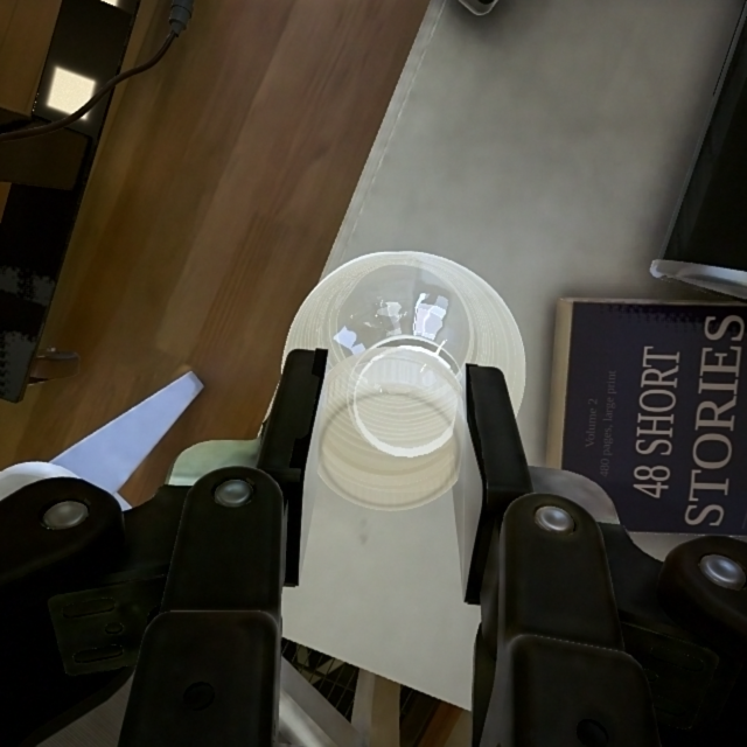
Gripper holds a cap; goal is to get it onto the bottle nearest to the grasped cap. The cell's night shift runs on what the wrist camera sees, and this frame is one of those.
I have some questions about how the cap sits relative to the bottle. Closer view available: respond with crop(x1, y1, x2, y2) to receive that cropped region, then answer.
crop(240, 250, 510, 520)
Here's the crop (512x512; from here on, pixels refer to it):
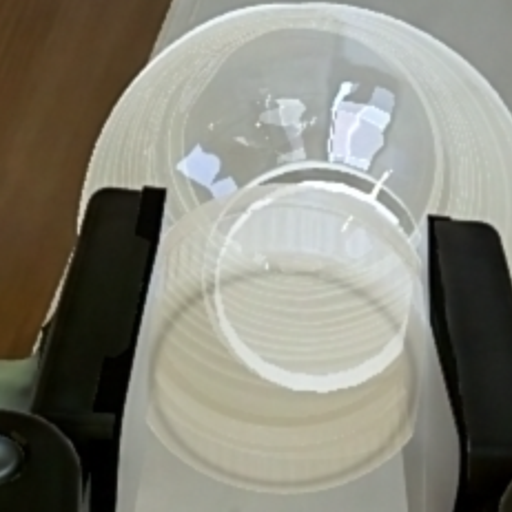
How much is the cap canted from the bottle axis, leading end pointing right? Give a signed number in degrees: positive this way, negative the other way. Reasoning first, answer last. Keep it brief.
Leading end at (284, 311)
10 mm back along its center line: (282, 373)
If it were straight, that would be at (284, 335)
The difference has a component of 1.8 px left
At about 11.38 px/mm, that's 1.8 / 11.38 = 0.2 mm
Its tail end leans asin(0.2 / 10) = 1° that way, so its leading end points right
=> 1
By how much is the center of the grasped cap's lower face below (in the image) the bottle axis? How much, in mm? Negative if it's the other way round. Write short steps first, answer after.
Leading end at (284, 311), bottle at (318, 291)
Gap along the axis ≈ 12.8 mm
Pushed straight on, it lands at (283, 286)
Its miss has a component of 4.6 px up in the image
Scale that way ≈ 9.37 px/mm
Offset = 4.6 / 9.37 = 0.5 mm
=> -0.5
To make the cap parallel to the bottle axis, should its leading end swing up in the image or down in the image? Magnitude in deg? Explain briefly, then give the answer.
Leading end at (284, 311)
10 mm back along its center line: (282, 373)
If it were straight, that would be at (284, 335)
The difference has a component of 40.6 px down in the image
At about 11.06 px/mm, that's 40.6 / 11.06 = 3.7 mm
Its tail end leans asin(3.7 / 10) = 22° that way, so its leading end points up in the image
=> down, 22°
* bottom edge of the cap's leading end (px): (284, 427)
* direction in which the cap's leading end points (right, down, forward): [0.03, -0.50, 0.87]
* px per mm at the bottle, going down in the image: 9.4
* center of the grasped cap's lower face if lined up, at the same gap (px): (322, 317)
